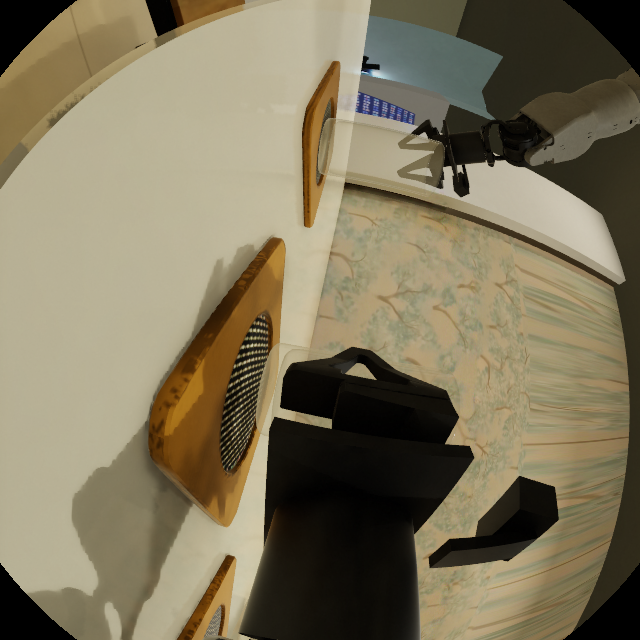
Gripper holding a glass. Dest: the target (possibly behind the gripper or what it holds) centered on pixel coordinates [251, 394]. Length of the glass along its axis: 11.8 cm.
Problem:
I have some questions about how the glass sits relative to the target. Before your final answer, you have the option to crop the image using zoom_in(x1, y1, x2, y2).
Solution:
zoom_in(80, 220, 390, 530)
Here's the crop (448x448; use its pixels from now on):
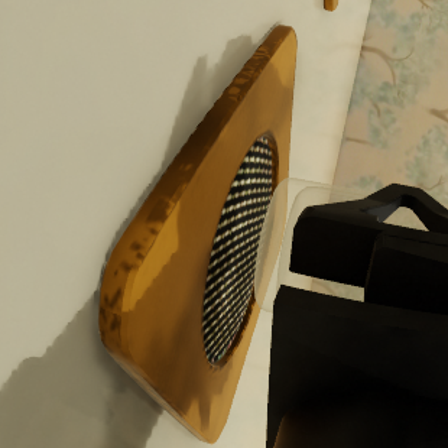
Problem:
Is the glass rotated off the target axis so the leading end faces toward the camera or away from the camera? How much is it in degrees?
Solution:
Away, 0.9°
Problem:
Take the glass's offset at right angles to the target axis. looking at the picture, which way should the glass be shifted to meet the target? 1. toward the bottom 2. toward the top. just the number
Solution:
1
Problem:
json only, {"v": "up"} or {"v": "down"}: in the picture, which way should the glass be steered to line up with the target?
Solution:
{"v": "down"}
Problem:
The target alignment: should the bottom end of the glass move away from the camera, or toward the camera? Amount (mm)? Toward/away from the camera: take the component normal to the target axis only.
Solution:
Can't tell exactly from this view: somewhere between 23.0 mm toward and 11.0 mm toward. A closer look or another angle would help.
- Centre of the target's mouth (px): (247, 252)
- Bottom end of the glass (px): (271, 242)
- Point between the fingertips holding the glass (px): (393, 249)
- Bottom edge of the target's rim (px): (225, 363)
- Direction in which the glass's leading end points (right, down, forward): [-0.98, -0.17, 0.04]
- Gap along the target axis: 5.4 mm
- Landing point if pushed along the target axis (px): (259, 240)
